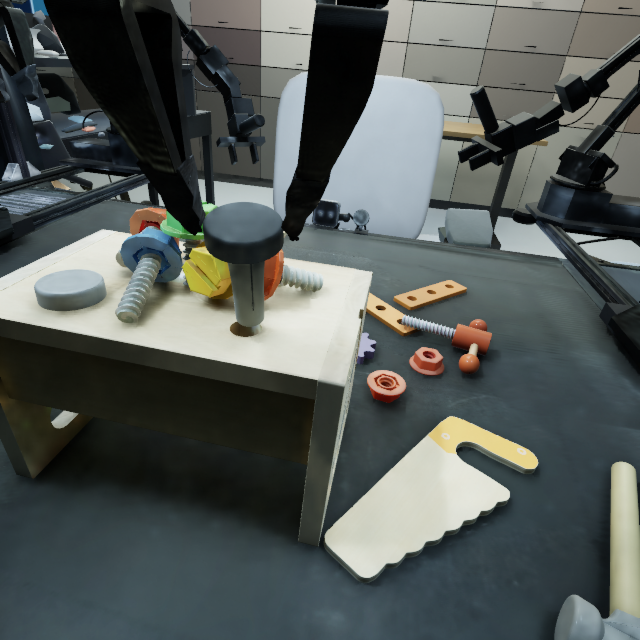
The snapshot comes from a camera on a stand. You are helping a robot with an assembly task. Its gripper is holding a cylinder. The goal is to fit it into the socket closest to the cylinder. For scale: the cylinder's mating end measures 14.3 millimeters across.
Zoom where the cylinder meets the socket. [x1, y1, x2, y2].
[140, 190, 330, 380]
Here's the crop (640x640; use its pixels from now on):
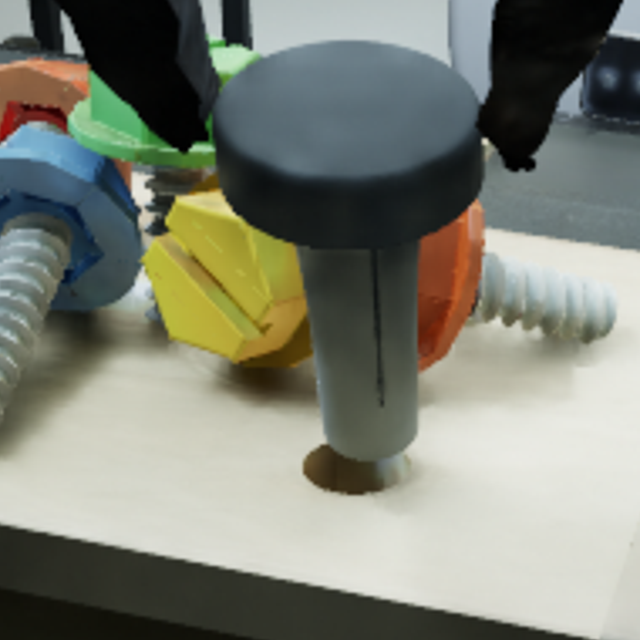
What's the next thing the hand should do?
Tilt the cylinder's upper end 2.5° right and 13.7° away from the camera, pivoting on its leading end. Move the cylinder 2 mm left and 2 mm away from the camera. Then guide it straight in.
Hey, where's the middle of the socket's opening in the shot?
(356, 465)
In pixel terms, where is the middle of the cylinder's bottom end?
(371, 428)
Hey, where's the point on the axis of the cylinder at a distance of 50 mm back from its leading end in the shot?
(350, 138)
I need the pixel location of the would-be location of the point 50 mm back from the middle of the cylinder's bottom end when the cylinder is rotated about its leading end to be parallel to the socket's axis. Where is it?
(367, 97)
